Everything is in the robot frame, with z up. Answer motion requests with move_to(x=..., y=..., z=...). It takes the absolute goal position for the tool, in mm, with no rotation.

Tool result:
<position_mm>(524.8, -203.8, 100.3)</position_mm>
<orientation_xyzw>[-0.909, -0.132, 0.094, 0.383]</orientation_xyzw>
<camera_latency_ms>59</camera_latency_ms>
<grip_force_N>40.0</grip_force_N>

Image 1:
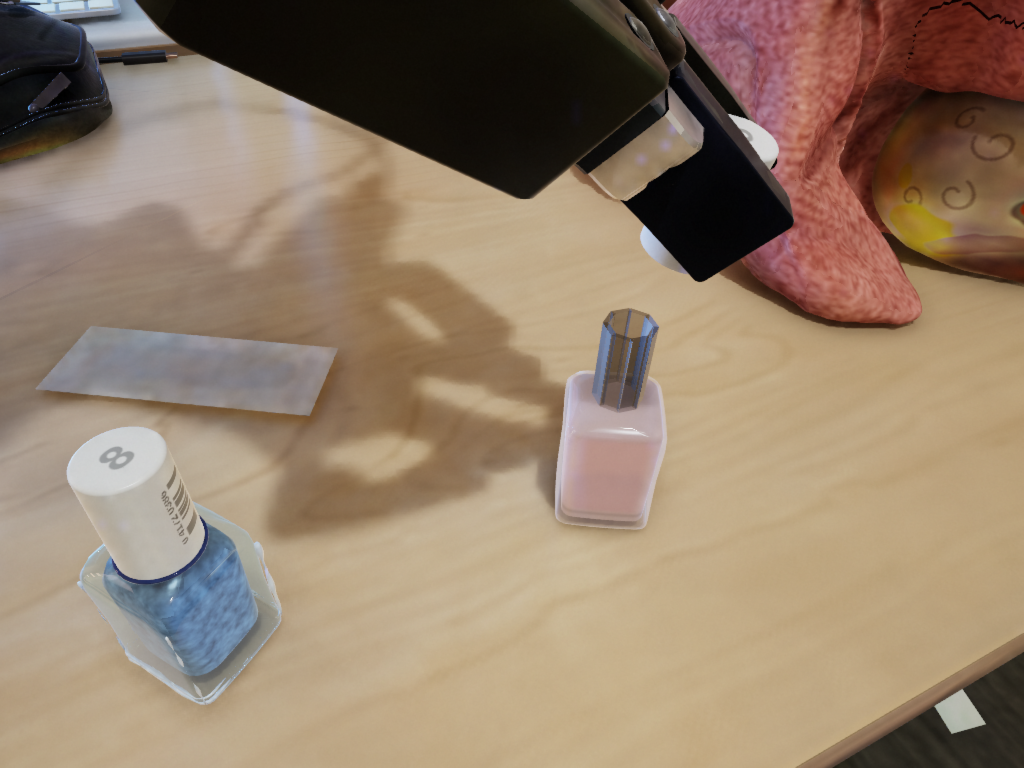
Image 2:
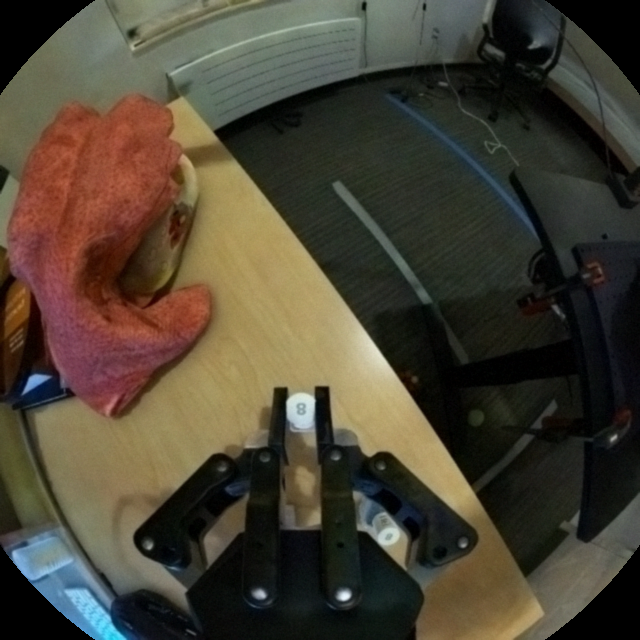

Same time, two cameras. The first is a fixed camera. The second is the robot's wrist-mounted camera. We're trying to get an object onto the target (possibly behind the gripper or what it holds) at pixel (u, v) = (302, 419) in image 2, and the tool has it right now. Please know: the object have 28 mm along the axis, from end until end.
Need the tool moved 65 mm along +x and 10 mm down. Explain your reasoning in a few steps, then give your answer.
Now at (524.8, -203.8, 100.3)
Move by (65.0, 0.0, -10.0)
x: 524.8 + 65.0 = 589.8
y: -203.8 + 0.0 = -203.8
z: 100.3 - 10.0 = 90.3
So: move_to(x=589.8, y=-203.8, z=90.3)
